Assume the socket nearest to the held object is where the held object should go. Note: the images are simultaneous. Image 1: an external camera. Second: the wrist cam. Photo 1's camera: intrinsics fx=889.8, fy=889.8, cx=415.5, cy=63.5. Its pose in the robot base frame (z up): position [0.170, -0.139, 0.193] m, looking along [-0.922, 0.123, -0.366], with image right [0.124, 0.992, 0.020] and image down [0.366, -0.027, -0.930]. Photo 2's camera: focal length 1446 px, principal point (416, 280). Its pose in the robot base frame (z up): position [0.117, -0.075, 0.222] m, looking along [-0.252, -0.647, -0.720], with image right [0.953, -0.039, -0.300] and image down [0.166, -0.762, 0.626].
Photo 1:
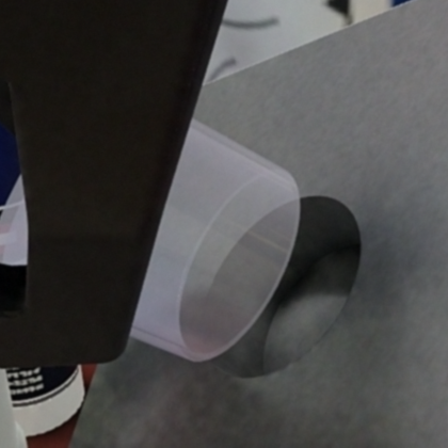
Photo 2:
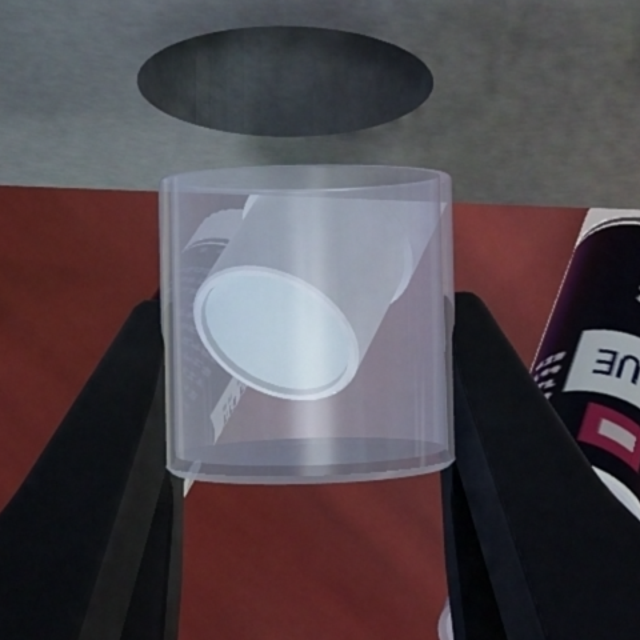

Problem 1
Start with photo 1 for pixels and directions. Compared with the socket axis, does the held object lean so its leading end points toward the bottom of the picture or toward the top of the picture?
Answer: up

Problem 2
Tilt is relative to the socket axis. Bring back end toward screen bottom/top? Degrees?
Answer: Toward screen top, 10°

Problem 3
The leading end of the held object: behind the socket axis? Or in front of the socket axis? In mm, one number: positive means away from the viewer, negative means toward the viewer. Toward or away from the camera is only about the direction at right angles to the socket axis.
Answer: -1.2

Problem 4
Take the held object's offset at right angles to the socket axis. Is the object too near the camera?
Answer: Yes

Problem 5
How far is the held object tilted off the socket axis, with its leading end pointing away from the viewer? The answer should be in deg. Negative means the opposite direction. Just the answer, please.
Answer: -9
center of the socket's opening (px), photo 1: (279, 281)
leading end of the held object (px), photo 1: (235, 260)
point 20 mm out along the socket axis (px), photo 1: (172, 200)
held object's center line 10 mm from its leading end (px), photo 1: (166, 227)
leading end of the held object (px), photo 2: (306, 178)
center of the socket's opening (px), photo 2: (286, 86)
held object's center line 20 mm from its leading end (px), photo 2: (310, 410)
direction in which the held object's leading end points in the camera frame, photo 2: [-0.02, -1.00, 0.01]
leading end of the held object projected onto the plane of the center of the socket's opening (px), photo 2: (305, 86)
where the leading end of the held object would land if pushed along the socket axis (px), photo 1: (278, 292)
